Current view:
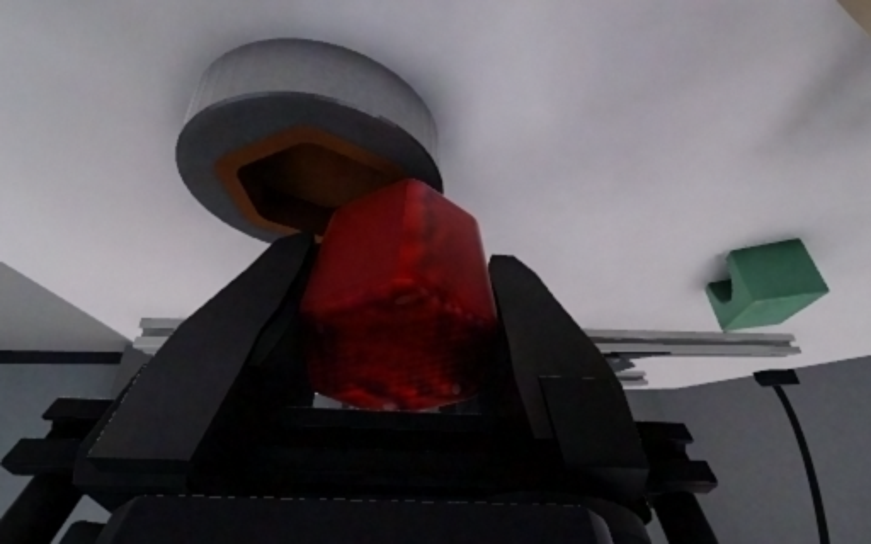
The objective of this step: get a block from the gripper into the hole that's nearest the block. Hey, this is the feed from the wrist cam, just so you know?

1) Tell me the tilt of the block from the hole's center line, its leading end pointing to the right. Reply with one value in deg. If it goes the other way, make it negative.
7

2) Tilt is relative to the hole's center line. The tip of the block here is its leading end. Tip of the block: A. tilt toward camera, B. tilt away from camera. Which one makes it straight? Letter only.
A
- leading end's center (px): (405, 247)
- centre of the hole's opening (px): (321, 199)
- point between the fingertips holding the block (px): (401, 290)
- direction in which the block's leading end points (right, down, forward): [-0.01, -0.62, 0.79]

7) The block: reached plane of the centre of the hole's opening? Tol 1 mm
no
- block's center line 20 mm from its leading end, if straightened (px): (406, 313)
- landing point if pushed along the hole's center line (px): (405, 202)
